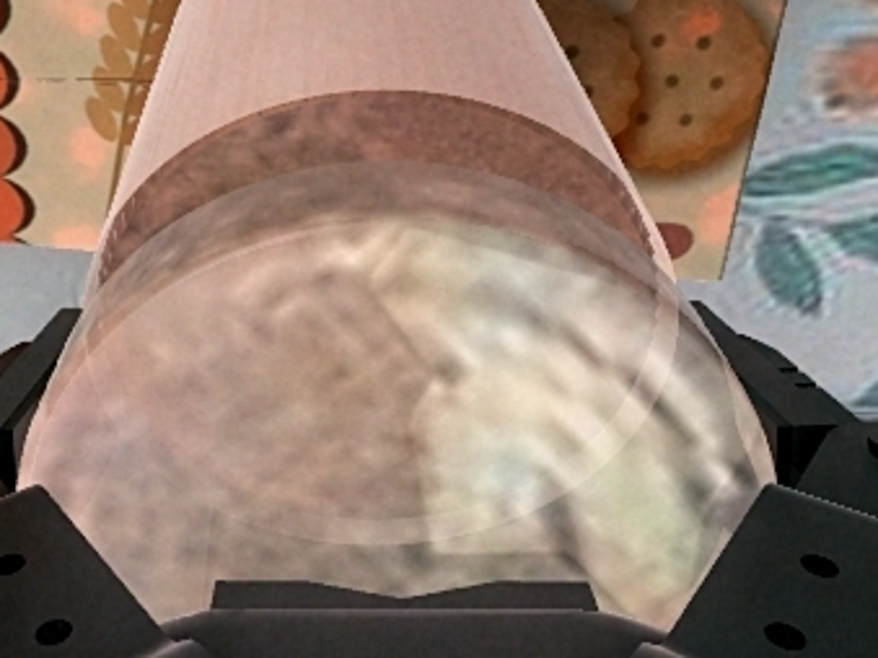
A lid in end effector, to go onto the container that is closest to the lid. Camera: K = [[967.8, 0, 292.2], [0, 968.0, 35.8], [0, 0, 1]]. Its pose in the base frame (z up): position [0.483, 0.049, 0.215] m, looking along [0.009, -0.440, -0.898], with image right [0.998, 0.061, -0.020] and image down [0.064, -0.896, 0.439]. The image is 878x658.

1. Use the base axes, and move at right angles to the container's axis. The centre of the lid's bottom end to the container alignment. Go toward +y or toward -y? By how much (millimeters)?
4.1 mm +y

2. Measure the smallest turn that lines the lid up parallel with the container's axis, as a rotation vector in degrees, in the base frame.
[8, 2, 0]

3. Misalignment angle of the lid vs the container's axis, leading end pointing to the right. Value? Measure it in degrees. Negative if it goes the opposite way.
0

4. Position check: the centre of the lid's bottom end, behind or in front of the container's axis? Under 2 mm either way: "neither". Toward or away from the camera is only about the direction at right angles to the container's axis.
Behind

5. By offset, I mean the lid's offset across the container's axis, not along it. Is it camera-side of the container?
No.

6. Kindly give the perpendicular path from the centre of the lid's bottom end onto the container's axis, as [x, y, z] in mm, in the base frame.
[-0.4, 4.1, 0.0]

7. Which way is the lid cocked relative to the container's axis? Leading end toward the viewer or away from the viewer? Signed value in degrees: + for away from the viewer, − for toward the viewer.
+9

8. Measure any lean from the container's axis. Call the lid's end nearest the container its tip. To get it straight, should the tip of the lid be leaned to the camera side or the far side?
Lean it 9° to the camera side.

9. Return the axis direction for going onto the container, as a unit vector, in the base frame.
[0.00, 0.00, -1.00]
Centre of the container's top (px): (375, 334)
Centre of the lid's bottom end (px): (384, 475)
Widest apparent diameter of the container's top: 562 px
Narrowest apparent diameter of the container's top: 429 px
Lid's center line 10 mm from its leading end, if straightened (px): (390, 553)
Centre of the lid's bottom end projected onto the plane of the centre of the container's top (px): (375, 357)
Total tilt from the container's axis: 9 degrees
